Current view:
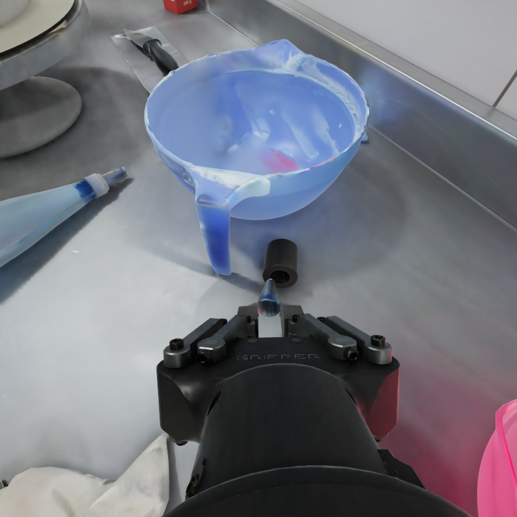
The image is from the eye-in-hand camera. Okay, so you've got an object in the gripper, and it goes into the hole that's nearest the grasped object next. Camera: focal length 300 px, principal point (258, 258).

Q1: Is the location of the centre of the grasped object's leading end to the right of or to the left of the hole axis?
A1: left

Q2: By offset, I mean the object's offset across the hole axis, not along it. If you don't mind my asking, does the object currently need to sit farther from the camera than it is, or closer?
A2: farther

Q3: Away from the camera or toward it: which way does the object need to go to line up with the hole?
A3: away

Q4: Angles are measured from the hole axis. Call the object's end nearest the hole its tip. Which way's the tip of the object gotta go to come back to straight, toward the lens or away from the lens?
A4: Toward

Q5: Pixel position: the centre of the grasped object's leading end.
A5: (270, 280)

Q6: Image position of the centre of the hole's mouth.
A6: (280, 277)

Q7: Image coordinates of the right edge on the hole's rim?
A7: (290, 278)

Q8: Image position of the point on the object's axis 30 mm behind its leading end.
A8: (268, 307)

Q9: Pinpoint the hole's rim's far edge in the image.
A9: (279, 283)

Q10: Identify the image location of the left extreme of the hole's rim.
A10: (269, 276)

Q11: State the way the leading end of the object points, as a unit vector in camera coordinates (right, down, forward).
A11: [0.10, -0.61, 0.79]

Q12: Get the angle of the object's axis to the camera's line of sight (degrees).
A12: 41.9°

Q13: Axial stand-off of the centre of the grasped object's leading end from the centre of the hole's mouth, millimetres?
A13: 10.5 mm

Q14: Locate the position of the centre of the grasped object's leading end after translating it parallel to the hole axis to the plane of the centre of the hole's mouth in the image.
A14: (271, 271)

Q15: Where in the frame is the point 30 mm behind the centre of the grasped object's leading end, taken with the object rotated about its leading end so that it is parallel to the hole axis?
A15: (267, 311)

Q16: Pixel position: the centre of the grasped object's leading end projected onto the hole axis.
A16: (279, 286)
